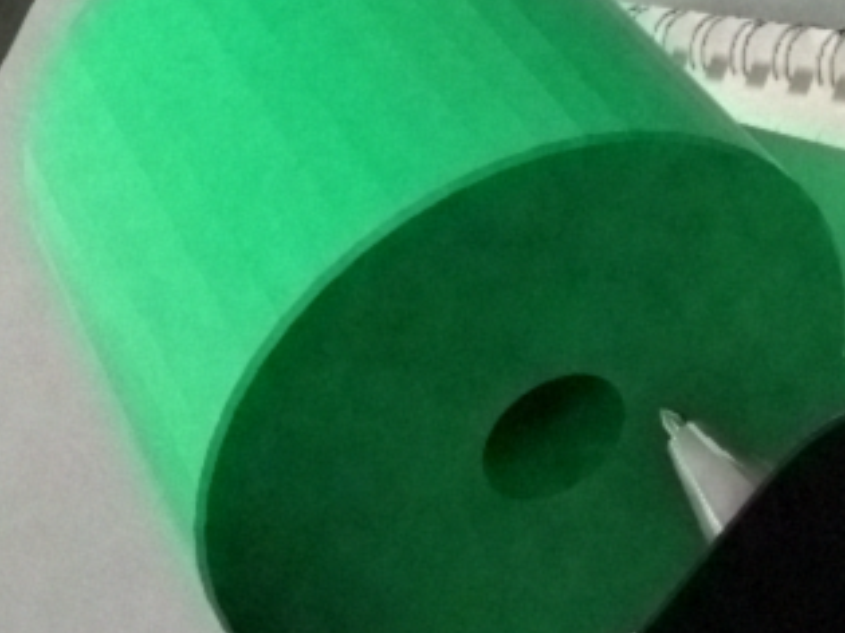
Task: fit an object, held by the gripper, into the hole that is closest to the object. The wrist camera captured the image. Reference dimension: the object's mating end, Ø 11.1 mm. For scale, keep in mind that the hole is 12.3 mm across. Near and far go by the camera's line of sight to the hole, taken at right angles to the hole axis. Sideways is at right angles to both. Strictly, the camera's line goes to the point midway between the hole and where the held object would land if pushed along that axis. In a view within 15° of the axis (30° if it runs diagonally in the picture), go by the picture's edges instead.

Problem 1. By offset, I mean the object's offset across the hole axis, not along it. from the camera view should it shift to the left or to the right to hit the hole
to the left

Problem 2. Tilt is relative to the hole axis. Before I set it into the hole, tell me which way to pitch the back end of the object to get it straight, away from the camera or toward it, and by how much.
Toward the camera by 16°
